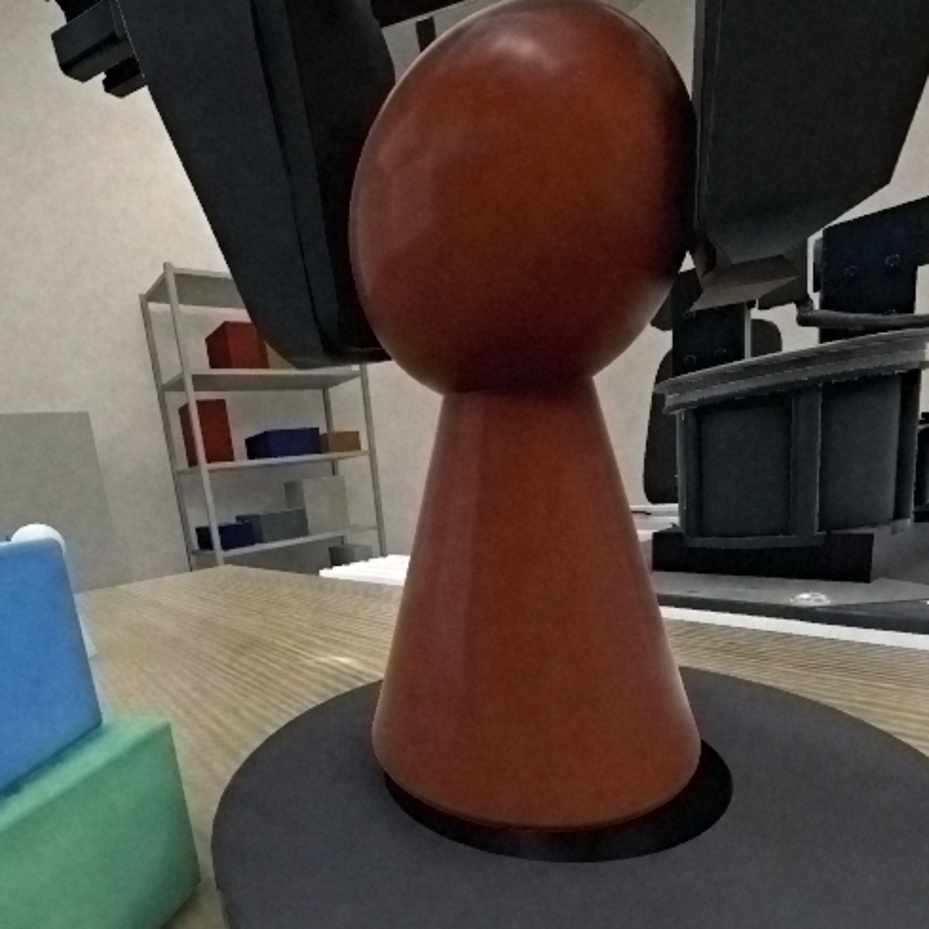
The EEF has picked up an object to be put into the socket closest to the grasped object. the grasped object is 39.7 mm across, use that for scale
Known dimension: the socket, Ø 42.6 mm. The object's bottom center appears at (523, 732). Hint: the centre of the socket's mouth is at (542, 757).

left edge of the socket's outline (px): (387, 754)
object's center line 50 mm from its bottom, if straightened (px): (499, 319)
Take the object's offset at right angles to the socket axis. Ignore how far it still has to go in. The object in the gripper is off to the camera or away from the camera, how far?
To the camera, 1.1 mm.
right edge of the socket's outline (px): (723, 760)
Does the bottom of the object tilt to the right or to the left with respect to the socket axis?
left
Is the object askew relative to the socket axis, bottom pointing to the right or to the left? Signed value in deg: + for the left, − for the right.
2
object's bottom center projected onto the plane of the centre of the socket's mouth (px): (525, 761)
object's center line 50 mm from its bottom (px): (513, 308)
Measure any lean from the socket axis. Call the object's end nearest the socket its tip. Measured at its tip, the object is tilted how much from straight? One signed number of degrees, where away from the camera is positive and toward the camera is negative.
+6°
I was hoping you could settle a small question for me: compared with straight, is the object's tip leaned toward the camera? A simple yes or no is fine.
No
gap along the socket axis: 0.0042 m
